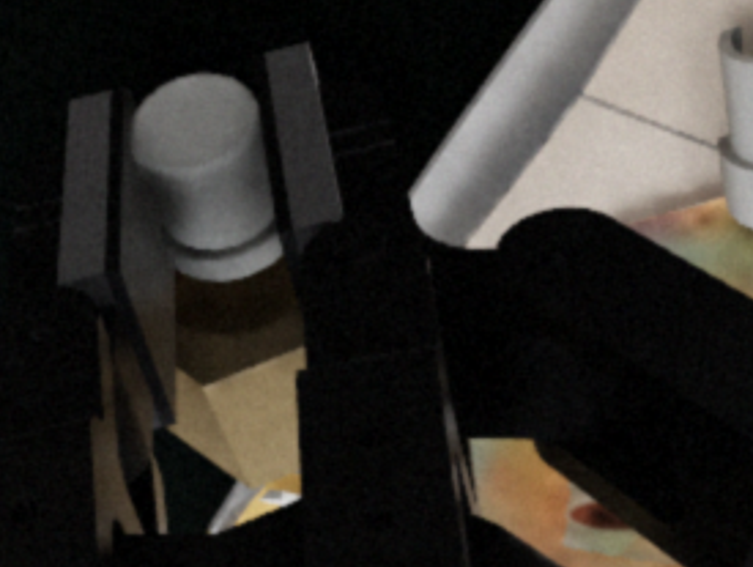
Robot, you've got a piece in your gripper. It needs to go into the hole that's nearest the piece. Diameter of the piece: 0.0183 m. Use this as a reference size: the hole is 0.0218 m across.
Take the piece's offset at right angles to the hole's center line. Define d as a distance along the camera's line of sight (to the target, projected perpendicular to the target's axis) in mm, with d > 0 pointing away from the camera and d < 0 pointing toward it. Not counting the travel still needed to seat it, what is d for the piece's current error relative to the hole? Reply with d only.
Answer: 3.3

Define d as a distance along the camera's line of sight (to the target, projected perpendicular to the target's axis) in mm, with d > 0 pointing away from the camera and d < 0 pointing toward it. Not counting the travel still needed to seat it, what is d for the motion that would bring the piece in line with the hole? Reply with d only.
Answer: -3.3

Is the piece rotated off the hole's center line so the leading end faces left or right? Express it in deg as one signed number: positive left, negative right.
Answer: 1

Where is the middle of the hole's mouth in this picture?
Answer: [235, 256]

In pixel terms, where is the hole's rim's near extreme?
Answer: [264, 326]

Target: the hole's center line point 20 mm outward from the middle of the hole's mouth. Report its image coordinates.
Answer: [195, 157]

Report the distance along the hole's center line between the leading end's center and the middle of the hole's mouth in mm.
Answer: 2.9 mm

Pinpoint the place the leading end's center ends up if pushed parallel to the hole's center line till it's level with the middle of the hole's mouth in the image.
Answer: [234, 233]

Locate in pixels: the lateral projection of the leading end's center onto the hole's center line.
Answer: [230, 243]

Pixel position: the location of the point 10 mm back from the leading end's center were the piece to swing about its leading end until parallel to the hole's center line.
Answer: [209, 170]
